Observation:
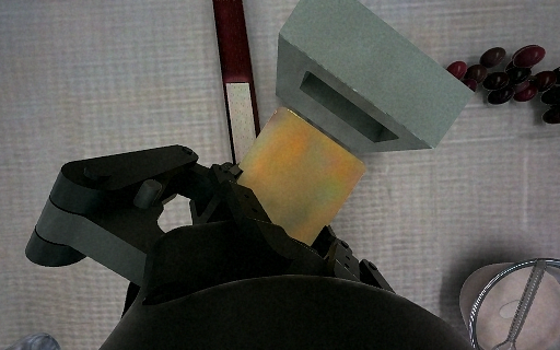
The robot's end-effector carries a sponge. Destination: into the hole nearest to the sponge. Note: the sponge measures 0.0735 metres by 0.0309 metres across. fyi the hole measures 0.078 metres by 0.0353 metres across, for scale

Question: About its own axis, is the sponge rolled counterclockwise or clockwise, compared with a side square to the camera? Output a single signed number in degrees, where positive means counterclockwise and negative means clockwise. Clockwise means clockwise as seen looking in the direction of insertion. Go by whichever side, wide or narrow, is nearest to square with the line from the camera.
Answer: -10

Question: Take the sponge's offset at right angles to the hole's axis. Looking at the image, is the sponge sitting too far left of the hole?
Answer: Yes

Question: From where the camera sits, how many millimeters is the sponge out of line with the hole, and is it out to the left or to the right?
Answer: 4 mm, to the left

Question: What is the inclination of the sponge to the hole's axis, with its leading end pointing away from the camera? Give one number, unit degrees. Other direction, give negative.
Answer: 1
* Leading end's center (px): x=320, y=137
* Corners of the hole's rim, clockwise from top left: x=306, y=69, x=401, y=138, x=374, y=142, x=299, y=88
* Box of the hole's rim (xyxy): [299, 69, 401, 142]
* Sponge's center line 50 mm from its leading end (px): x=282, y=193
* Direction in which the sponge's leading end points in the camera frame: [0.56, -0.83, -0.03]

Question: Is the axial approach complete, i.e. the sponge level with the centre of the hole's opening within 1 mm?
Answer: No
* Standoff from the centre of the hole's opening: 27 mm
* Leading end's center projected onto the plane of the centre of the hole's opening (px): x=342, y=105
